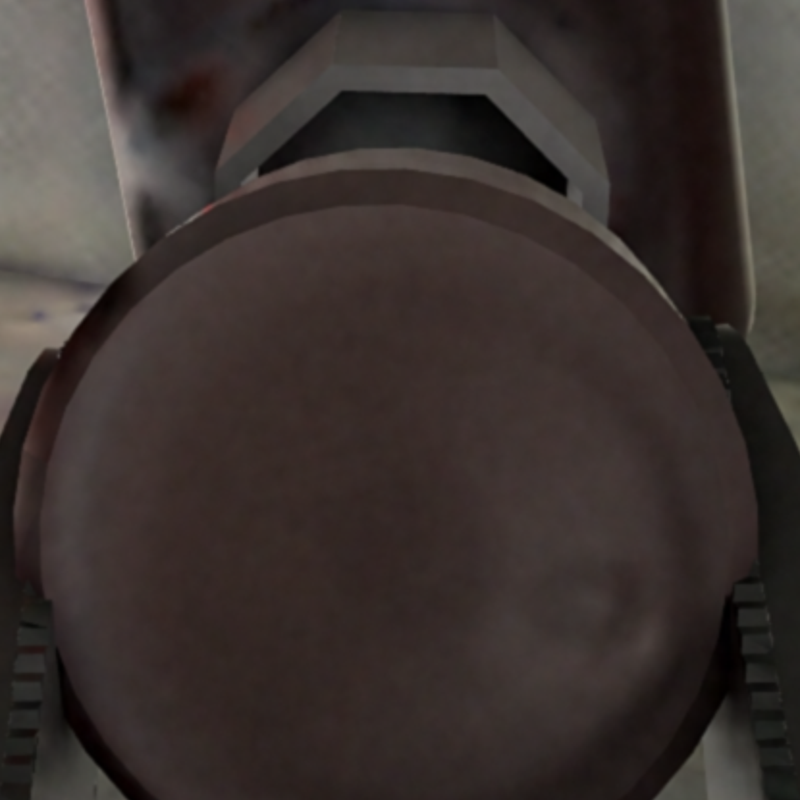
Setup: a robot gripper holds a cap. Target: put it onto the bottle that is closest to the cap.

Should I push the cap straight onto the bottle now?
No. Tilt the cap's rear end 15° away from the camera, pivoting on its leading end. Then push it straight on.

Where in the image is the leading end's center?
[394, 465]

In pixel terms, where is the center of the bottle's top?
[408, 253]

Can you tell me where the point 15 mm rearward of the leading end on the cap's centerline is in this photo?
[389, 547]

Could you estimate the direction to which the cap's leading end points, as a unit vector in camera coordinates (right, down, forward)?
[0.08, -0.07, 0.99]

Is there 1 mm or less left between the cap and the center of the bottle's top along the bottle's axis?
no

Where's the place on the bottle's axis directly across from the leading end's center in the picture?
[398, 458]
